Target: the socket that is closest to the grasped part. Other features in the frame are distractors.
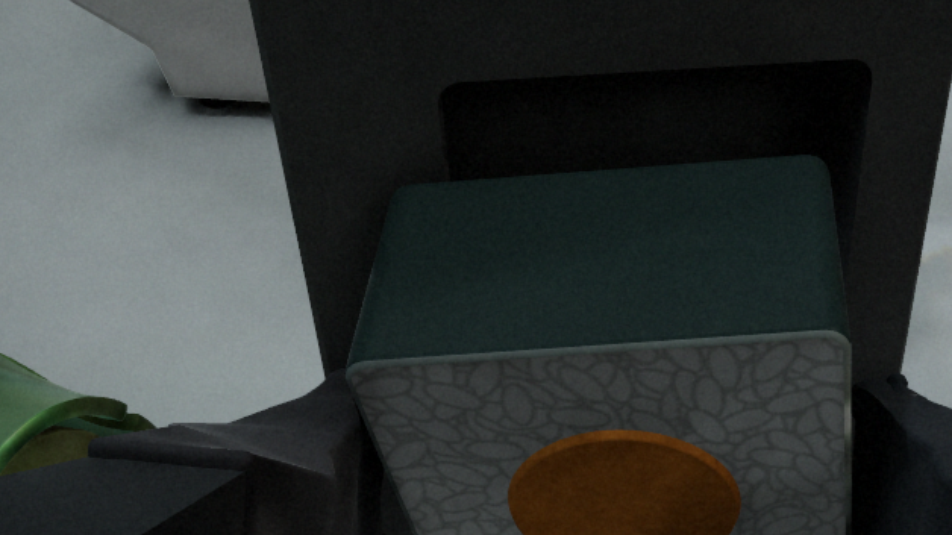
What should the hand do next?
Swing the grasped part's tail end 11° to the right and 5° toward the viewer, pivoting on its leading end. Twist it 8° clockwise, as seen from its tail end. Shift the grasped part 4 mm to the right and 2 mm toward the viewer. Then slide it straight in.

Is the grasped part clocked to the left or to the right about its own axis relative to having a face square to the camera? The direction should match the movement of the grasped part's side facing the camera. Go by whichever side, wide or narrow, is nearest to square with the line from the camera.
Left

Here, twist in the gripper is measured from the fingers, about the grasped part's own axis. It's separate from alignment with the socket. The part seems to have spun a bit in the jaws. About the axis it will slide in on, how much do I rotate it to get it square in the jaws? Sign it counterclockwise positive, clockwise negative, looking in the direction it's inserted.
-12°
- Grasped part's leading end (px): [632, 314]
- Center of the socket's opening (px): [658, 252]
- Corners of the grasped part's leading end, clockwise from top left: [388, 176], [827, 142], [833, 427], [480, 449]
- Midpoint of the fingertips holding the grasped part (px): [634, 437]
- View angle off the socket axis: 36°
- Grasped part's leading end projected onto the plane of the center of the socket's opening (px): [624, 278]
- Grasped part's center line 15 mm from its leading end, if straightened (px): [658, 424]
